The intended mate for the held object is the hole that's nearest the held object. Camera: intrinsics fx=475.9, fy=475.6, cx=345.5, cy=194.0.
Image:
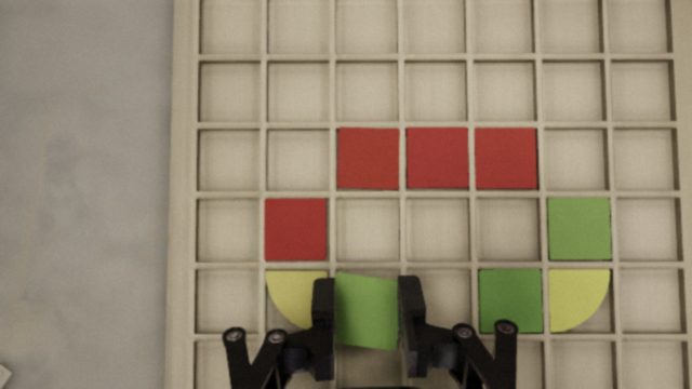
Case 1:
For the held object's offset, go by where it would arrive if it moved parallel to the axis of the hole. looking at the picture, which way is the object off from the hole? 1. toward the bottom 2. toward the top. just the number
1

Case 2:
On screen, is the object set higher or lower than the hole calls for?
lower

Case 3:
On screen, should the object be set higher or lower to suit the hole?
higher

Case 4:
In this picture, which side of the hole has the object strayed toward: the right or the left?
It has strayed toward the left.

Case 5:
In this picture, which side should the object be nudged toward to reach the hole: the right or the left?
It should be nudged toward the right.

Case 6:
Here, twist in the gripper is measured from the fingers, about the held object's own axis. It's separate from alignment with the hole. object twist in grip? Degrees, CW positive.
+9.4°

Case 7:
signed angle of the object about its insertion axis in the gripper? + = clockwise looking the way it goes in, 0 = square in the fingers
+9.4°

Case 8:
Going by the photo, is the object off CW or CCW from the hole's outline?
It's off 7.7° CW.

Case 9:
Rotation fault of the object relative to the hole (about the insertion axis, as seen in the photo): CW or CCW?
CW

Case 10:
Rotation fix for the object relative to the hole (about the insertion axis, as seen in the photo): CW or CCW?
CCW
